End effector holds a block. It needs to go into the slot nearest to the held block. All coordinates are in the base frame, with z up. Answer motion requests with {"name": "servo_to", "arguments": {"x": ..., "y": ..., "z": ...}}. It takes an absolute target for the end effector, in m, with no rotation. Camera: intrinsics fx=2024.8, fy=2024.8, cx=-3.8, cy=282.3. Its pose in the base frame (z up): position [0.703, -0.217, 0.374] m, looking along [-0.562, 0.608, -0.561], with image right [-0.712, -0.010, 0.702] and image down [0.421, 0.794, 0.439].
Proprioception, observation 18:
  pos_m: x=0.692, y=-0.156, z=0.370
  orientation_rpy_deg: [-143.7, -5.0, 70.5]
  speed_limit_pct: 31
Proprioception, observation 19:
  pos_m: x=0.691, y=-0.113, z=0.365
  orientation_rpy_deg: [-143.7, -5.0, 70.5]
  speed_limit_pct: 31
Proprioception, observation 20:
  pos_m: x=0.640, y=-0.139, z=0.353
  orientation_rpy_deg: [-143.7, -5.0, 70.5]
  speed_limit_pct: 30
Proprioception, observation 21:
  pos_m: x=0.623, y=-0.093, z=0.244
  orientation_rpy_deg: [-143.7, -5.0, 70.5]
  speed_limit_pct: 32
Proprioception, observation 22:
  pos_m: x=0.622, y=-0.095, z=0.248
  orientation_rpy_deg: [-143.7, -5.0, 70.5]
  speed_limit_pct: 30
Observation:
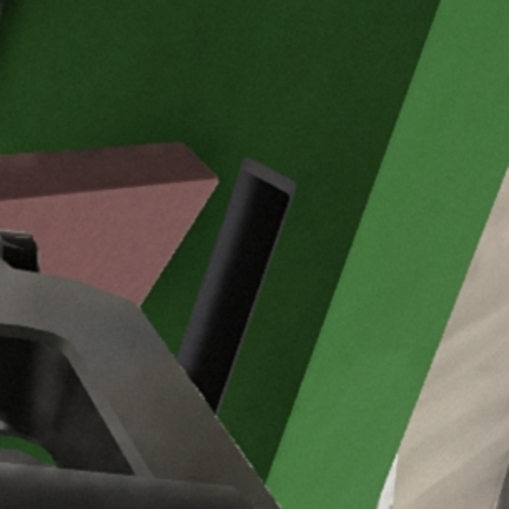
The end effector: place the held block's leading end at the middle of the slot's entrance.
{"name": "servo_to", "arguments": {"x": 0.609, "y": -0.084, "z": 0.252}}
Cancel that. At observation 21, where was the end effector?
x=0.623, y=-0.093, z=0.244
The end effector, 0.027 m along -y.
{"name": "servo_to", "arguments": {"x": 0.622, "y": -0.122, "z": 0.248}}
